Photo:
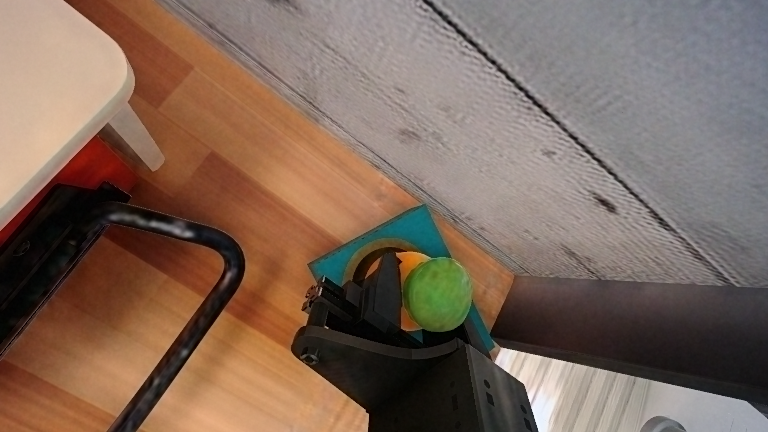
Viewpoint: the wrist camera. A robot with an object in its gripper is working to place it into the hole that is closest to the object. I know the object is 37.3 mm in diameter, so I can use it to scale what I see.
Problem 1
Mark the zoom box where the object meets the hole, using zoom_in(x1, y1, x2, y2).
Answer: zoom_in(320, 220, 480, 380)
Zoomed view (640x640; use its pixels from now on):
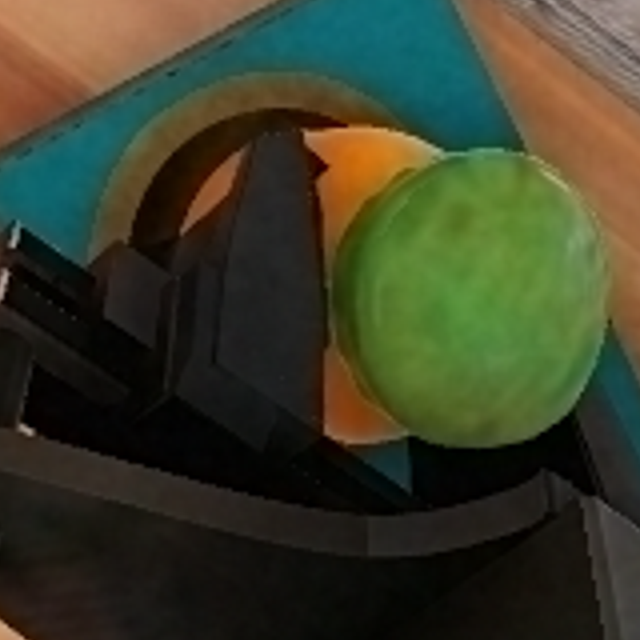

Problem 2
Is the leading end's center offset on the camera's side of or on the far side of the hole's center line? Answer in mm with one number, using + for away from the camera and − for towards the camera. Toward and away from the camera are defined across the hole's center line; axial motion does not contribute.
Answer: +2.3

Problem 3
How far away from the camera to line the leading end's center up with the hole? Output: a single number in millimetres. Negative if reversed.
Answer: -2.3

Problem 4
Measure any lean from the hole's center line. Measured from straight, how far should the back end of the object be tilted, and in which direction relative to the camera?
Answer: 6.1°, toward the camera
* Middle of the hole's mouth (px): x=280, y=268
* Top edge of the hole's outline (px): x=306, y=109
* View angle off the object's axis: 28.6°
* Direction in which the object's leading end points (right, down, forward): [-0.45, 0.09, 0.89]
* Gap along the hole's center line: 2.0 mm
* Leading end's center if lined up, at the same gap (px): x=286, y=269
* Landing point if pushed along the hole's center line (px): x=296, y=273
